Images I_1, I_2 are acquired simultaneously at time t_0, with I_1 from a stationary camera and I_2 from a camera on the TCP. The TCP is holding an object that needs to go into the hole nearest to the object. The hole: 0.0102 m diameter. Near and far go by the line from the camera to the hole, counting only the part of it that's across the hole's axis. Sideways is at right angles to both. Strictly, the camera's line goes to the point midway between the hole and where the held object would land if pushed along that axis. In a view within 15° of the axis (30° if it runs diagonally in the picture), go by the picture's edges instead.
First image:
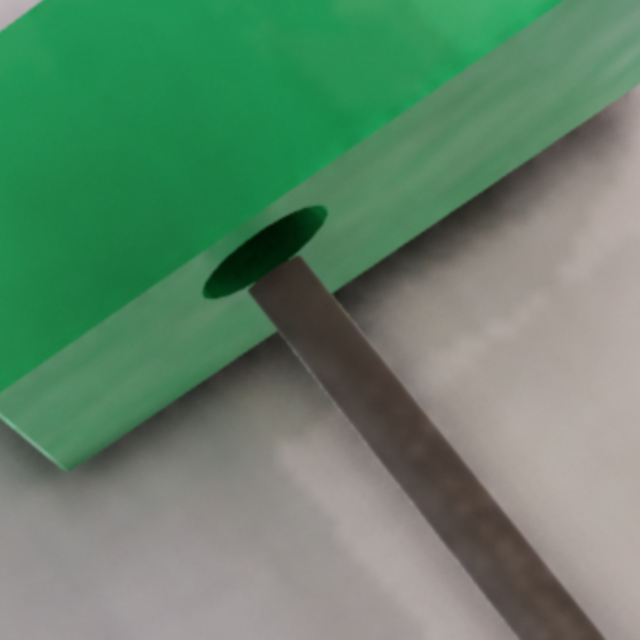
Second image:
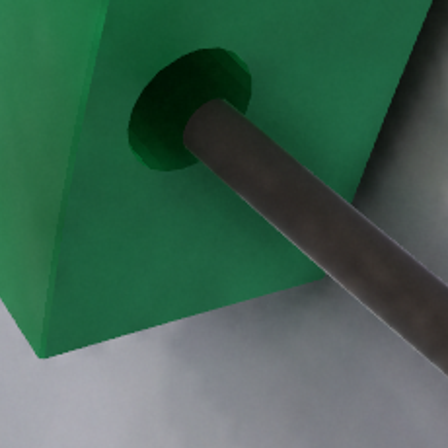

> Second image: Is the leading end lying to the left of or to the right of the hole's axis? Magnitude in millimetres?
right, 0.2 mm

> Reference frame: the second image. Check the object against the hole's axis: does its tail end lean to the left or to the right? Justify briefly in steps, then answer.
Leading end at [207, 124]
20 mm back along its center line: [408, 297]
If it were straight, that would be at [379, 306]
The difference has a component of 27.3 px to the right
At about 16.25 px/mm, that's 27.3 / 16.25 = 1.7 mm
Its tail end leans asin(1.7 / 20) = 5° that way, so its leading end points to the left
Answer: right

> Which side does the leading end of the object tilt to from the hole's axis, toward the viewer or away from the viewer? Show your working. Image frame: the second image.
If it were straight, the object would be seen about 49° from end-on
It's seen about 55° from end-on
Its tail end leans 55 - 49 = 6° away from the viewer, so its leading end points toward the viewer
Answer: toward

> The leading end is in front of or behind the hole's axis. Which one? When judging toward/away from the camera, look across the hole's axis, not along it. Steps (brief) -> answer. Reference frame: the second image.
The second image: leading end at [207, 124], hole at [191, 111]
The first image: leading end at [274, 273], hole at [264, 253]
Let g be the gap along the axis, d the offset away from the second image's camera, and s the offset to the right in the second image
s ≈ 0.2 mm
In the second image it looks 1.5 mm out along the axis: 0.74 g + 0.68 d = 1.5
In the first image it looks -0.4 mm across the axis (right is positive): -0.73 d + 0.68 s = -0.4
Solving: g = 1.4 mm, d = 0.7 mm
Answer: behind

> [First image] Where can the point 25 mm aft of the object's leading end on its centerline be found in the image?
[514, 579]

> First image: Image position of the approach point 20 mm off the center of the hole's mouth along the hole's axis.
[458, 487]

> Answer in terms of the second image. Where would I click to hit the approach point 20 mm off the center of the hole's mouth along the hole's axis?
[359, 289]

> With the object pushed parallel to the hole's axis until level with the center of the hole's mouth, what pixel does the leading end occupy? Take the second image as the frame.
[197, 114]

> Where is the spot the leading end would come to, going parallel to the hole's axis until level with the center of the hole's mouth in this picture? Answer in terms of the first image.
[261, 258]
